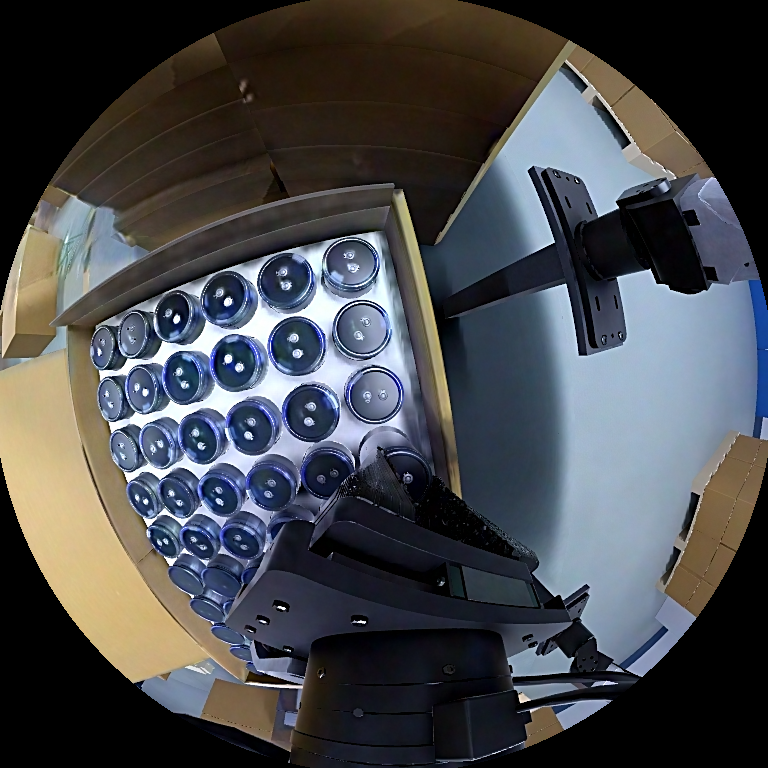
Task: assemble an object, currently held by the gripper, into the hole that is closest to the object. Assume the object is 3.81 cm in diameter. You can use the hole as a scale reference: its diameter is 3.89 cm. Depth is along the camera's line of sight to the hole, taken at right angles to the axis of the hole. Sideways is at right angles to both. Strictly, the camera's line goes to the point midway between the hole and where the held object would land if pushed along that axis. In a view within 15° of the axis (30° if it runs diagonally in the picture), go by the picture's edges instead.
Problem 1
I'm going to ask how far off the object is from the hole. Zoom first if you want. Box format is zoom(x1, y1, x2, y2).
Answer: zoom(310, 380, 420, 490)
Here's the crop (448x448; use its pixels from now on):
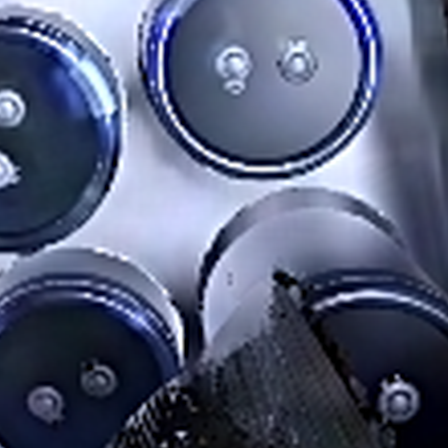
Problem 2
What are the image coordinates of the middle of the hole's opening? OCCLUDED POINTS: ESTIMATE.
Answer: (306, 291)
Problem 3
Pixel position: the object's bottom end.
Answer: (310, 311)
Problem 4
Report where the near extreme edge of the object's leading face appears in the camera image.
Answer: (264, 217)
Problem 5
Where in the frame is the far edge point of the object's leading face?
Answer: (354, 400)
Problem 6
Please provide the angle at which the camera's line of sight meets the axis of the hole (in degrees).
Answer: 22
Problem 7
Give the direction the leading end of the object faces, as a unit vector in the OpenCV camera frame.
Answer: [-0.14, -0.03, 0.99]
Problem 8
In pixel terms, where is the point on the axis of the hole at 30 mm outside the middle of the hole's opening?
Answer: (336, 353)
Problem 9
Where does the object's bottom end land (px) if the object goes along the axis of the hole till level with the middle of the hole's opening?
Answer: (302, 294)
